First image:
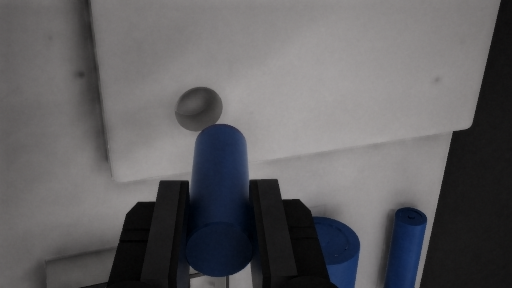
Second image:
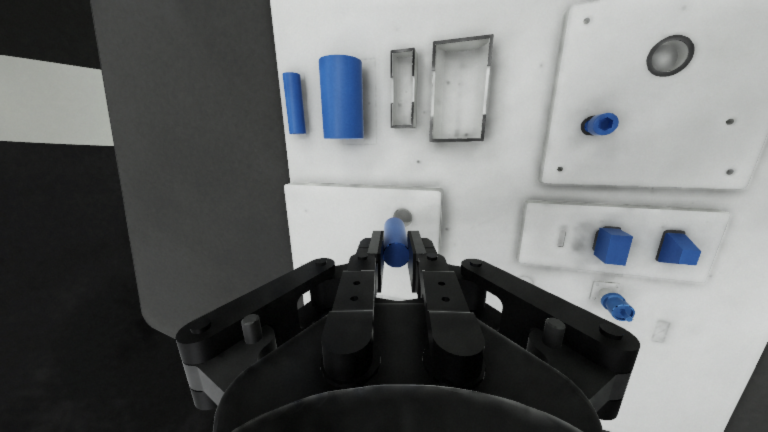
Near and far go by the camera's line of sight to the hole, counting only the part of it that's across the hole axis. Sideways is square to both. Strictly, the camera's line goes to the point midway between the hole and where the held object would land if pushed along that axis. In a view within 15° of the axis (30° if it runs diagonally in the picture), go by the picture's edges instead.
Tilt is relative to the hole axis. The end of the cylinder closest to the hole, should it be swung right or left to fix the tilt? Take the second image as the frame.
It should be swung right.
